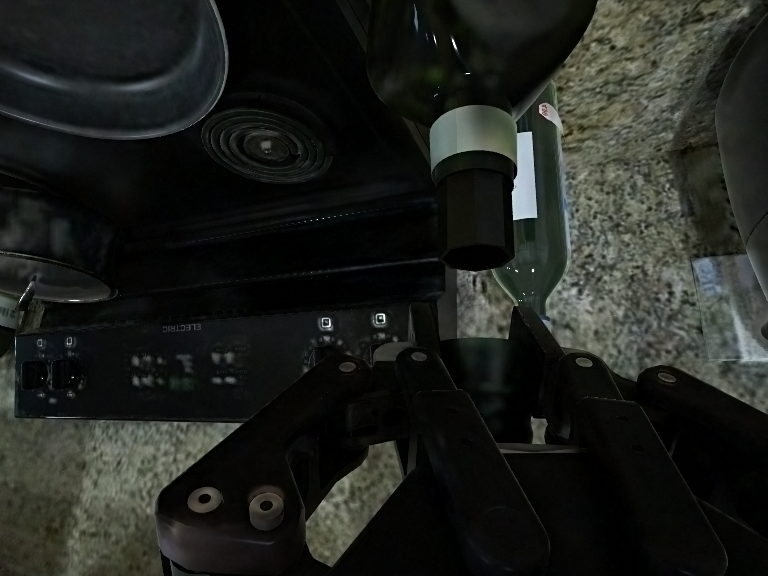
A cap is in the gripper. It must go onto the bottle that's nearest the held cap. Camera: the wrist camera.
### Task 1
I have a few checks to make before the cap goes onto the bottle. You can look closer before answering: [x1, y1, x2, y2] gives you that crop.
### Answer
[360, 200, 640, 480]
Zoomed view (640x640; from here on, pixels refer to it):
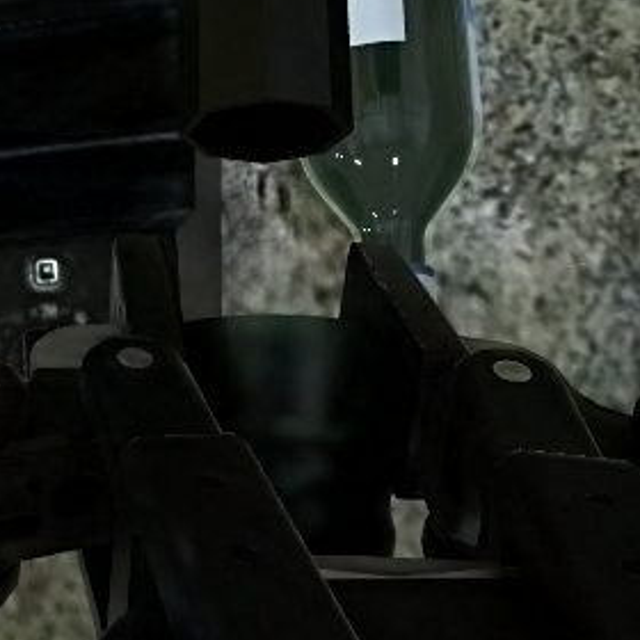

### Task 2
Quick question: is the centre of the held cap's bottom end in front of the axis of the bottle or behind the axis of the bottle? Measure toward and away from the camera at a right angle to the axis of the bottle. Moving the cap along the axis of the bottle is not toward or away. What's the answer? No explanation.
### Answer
Behind

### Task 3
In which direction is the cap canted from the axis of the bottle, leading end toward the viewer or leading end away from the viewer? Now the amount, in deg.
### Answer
0°
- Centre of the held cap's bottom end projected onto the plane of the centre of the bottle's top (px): [264, 137]
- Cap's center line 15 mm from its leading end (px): [271, 446]
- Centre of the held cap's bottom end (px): [268, 337]
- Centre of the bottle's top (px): [264, 133]
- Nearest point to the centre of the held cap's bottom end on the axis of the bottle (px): [268, 335]
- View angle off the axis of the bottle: 68°
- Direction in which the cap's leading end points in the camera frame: [0.03, -0.95, 0.32]
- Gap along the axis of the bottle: 30.3 mm

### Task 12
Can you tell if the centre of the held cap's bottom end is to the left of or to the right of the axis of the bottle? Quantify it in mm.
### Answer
0.0 mm
